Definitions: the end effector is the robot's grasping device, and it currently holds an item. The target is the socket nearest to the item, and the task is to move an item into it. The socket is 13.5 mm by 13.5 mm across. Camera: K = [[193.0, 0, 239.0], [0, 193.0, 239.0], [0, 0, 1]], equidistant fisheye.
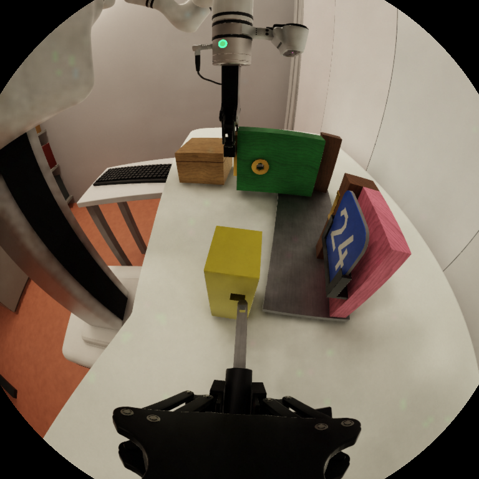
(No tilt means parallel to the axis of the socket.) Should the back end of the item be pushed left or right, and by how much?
Left, 3°
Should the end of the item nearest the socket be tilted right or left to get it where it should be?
right
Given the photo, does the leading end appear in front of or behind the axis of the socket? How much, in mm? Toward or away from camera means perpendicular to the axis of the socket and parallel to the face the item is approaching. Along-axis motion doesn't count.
in front, 6.2 mm
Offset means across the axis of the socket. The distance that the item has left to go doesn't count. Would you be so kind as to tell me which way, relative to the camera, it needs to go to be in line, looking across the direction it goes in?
Away from the camera
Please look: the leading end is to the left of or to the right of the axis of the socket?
right
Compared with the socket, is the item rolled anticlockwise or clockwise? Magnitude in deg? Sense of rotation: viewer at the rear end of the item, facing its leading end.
Hard to tell from this view: probably between 8° clockwise and 40° anticlockwise. I'd look again from closer, or from another side.
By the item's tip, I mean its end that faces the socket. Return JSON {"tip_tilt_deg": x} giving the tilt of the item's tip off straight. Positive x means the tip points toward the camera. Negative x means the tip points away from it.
{"tip_tilt_deg": -7}
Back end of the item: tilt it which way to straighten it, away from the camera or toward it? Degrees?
Away from the camera, 7°
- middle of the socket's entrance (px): x=237, y=297
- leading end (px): x=242, y=301
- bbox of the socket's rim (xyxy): [229, 293, 246, 301]
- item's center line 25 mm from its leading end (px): x=241, y=328
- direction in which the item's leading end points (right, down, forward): [0.05, -0.64, 0.77]
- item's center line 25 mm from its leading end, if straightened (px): x=239, y=330
